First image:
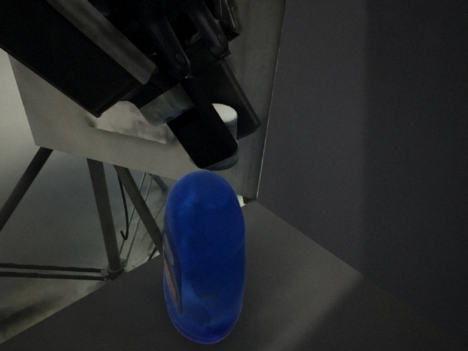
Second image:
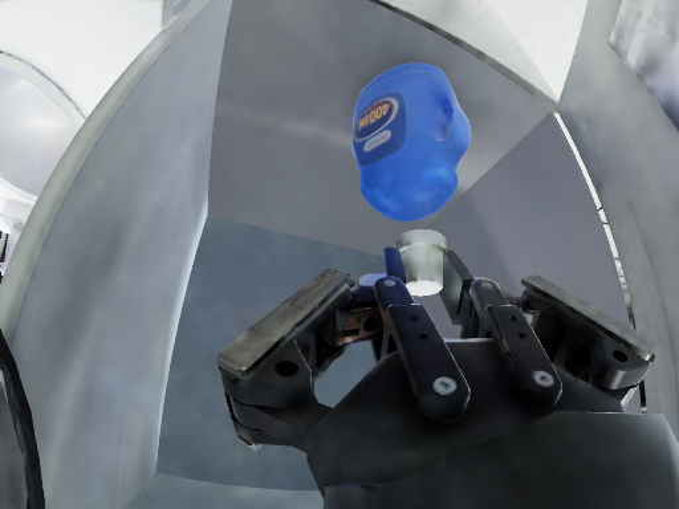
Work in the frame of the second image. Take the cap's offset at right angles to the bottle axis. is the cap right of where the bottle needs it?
yes

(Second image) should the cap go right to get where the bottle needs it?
no

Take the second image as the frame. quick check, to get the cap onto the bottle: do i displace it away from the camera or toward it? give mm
toward the camera, 4 mm

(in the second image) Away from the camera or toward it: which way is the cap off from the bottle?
away
